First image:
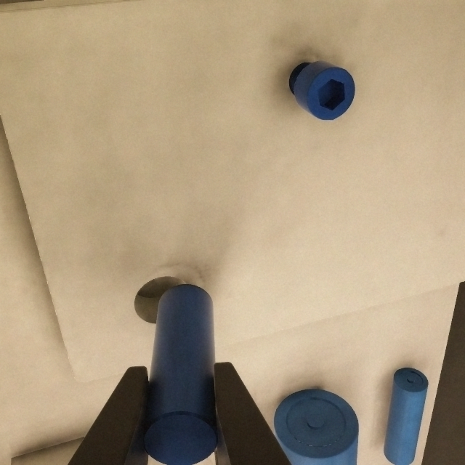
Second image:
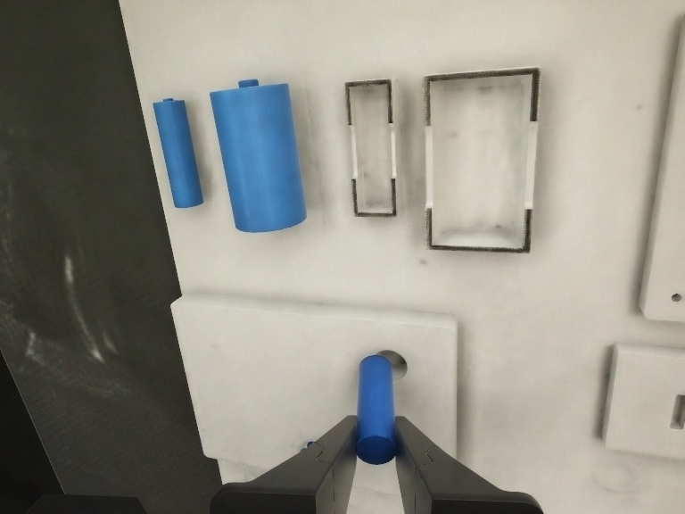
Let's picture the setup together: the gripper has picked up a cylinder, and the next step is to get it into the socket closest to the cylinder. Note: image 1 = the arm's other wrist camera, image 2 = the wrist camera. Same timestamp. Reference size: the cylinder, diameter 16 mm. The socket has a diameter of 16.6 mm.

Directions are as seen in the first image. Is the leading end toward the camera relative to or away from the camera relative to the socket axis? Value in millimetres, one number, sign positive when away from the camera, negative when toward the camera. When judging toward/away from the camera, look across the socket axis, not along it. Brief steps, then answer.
The first image: leading end at (186, 306), socket at (163, 300)
The second image: leading end at (375, 368), socket at (389, 365)
Let g be the gap along the axis, d the offset away from the first image's camera, and s the offset to the right in the first image
s ≈ 5.6 mm
In the first image it looks 3.8 mm out along the axis: 0.61 g + 0.79 d - 0.02 s = 3.8
In the second image it looks 3.8 mm out along the axis: 0.59 g - 0.68 d + 0.42 s = 3.8
Solving: g = 4.3 mm, d = 1.6 mm
Answer: +1.6
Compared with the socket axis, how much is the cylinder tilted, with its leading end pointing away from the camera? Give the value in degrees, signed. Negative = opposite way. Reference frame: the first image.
+7
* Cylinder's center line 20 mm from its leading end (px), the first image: (184, 350)
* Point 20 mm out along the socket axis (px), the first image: (178, 344)
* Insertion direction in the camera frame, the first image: [-0.31, -0.47, 0.82]
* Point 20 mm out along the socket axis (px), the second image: (379, 391)
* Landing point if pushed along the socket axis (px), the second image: (377, 363)
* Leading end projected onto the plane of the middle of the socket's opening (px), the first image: (182, 297)
